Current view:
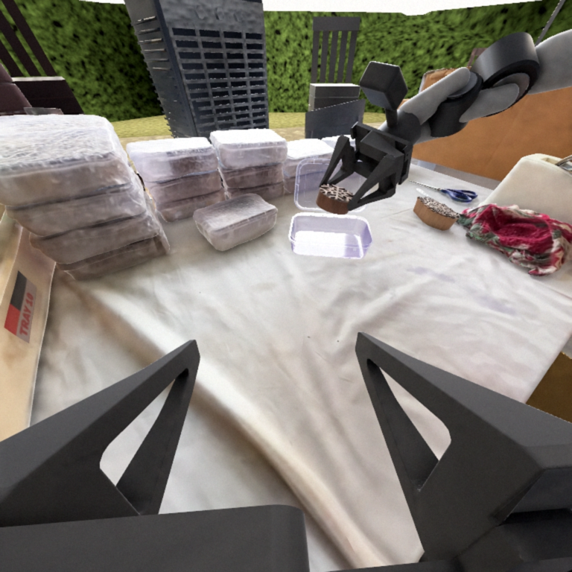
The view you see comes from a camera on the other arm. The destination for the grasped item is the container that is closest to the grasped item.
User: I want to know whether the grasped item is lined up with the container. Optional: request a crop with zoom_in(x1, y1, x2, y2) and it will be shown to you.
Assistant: zoom_in(260, 110, 410, 260)
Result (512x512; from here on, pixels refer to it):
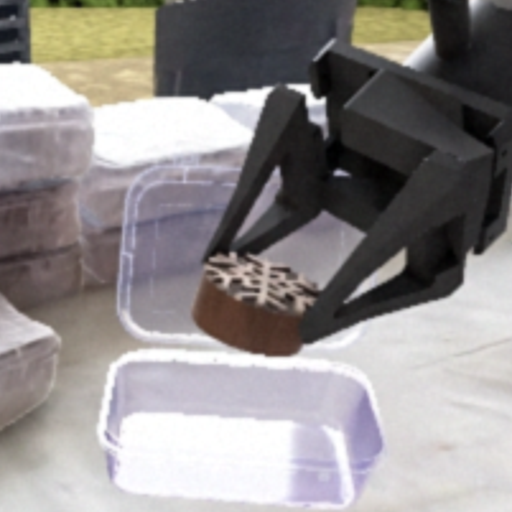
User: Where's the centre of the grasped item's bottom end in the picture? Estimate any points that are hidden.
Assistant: [245, 328]
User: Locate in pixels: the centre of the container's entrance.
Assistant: [241, 401]
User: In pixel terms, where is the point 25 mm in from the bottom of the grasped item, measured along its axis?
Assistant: [262, 276]
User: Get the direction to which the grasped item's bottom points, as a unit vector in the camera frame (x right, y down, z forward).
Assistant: [-0.16, 0.67, 0.72]
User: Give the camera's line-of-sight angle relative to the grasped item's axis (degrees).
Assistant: 67 degrees
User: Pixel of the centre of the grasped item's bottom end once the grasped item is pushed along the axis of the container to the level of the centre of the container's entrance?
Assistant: [236, 378]
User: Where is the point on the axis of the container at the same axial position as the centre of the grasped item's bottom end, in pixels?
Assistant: [250, 349]
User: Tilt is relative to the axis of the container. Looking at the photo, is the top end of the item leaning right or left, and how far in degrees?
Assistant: Right, 8°
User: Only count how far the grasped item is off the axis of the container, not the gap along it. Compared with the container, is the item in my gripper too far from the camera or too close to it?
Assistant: It's too far from the camera.
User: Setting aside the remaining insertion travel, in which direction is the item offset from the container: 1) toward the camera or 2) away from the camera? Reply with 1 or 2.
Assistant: 2
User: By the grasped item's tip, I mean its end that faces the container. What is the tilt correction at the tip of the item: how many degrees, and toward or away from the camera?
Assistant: 3° away from the camera
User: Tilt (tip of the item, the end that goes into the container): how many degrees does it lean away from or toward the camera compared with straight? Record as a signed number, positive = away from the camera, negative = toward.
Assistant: -3°
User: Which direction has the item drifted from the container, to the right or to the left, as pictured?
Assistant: It has drifted to the left.
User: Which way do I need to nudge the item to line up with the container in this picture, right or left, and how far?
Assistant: Right, 4 mm
